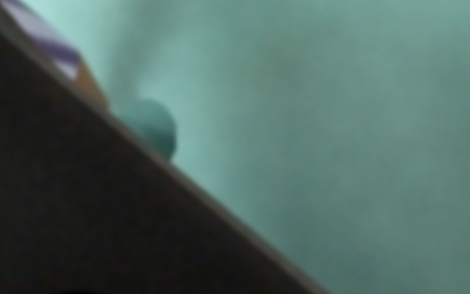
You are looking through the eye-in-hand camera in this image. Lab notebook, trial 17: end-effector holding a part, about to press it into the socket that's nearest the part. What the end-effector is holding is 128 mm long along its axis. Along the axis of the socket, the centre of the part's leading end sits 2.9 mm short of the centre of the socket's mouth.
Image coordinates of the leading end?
[98, 109]
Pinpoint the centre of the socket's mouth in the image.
[142, 139]
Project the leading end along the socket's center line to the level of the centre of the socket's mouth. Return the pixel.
[117, 116]
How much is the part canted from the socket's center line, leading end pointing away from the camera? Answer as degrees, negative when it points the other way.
2
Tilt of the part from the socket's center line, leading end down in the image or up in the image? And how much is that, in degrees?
Down, 12°
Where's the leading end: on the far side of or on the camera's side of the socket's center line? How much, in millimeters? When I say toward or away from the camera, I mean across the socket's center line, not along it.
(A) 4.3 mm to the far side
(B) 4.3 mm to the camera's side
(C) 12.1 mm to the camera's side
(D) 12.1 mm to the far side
A
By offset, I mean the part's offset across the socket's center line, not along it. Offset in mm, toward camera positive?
-4.3 mm
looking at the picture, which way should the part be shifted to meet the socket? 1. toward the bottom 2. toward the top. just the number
1
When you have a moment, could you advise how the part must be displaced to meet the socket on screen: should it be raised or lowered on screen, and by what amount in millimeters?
Lowered, 1.3 mm
